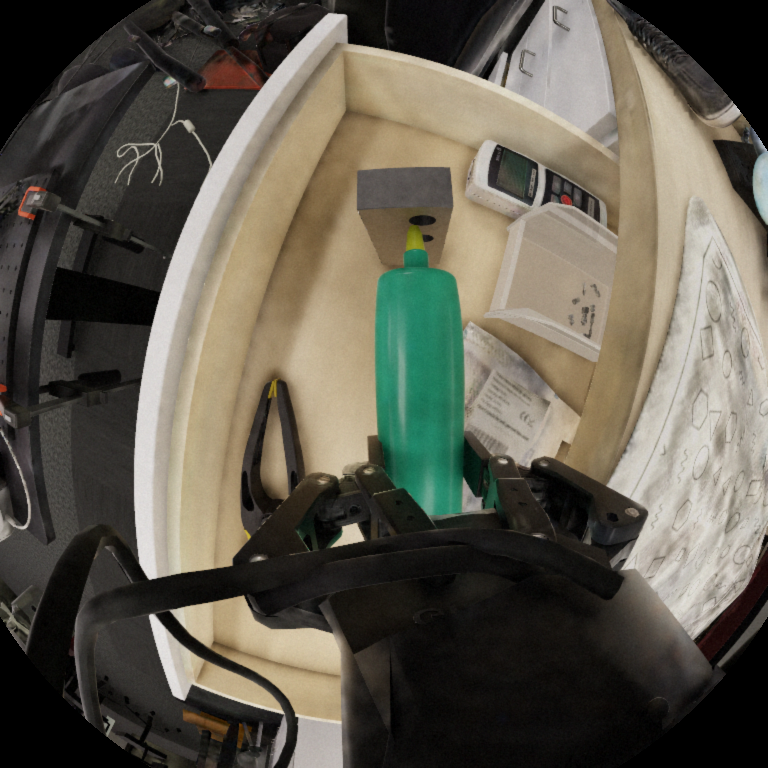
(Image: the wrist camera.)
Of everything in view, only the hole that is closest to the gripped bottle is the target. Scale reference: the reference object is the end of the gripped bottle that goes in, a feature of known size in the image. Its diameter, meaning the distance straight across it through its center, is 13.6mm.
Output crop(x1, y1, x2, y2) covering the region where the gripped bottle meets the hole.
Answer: crop(360, 200, 480, 320)
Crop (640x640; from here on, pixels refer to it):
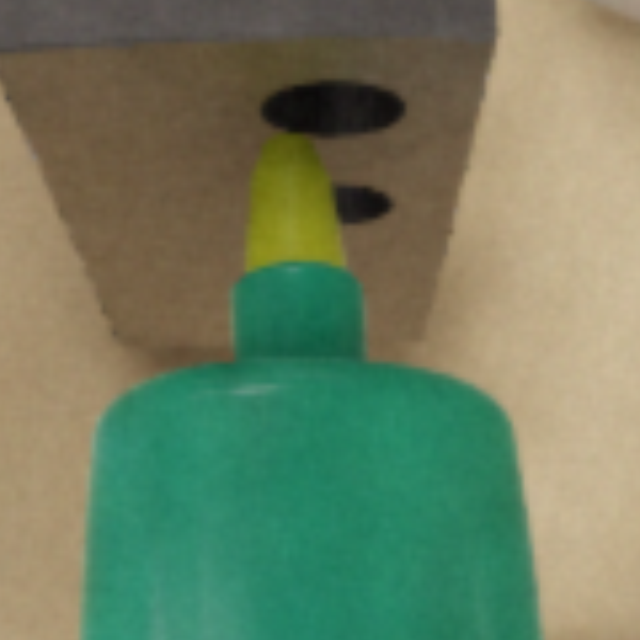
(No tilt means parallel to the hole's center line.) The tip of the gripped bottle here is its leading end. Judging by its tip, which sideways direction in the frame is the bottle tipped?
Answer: Left
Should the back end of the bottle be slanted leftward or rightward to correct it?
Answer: It should be slanted leftward.
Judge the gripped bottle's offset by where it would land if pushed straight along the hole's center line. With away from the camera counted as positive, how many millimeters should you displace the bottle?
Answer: -2.2 mm
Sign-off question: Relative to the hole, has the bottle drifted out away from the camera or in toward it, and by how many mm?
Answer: Out away from the camera, 2.2 mm
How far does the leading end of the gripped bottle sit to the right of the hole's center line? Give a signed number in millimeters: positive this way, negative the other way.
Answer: -4.8
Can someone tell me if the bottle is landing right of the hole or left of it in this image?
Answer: It's landing left of it.
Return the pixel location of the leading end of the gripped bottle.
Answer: (287,142)
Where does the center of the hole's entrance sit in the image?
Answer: (333,110)
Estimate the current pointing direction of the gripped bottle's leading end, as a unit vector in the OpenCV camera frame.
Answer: [-0.03, -1.00, -0.02]
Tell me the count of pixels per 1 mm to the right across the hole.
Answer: 9.7
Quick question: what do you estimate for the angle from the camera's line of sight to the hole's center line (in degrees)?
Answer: 66 degrees
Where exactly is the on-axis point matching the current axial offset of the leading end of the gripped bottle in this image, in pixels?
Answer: (334,133)
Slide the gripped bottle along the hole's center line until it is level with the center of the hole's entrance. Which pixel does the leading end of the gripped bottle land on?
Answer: (286,118)
